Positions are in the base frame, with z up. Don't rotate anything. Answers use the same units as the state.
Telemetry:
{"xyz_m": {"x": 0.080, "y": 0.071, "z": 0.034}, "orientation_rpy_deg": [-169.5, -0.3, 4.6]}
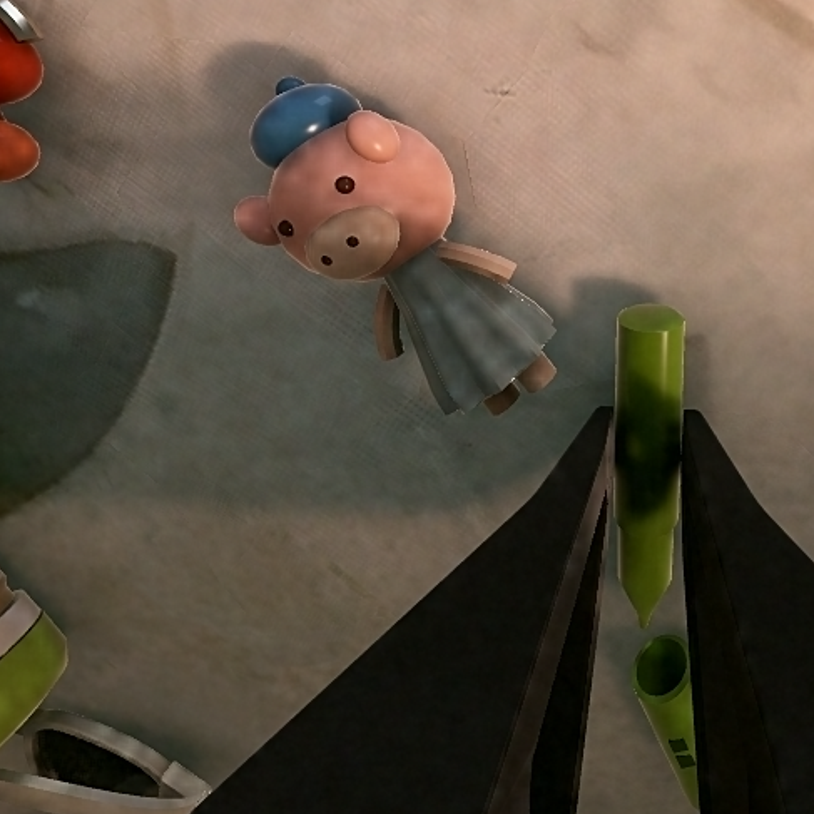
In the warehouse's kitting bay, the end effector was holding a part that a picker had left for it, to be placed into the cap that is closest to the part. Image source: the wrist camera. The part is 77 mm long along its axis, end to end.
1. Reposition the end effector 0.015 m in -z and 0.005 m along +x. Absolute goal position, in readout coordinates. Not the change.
{"x": 0.085, "y": 0.071, "z": 0.019}
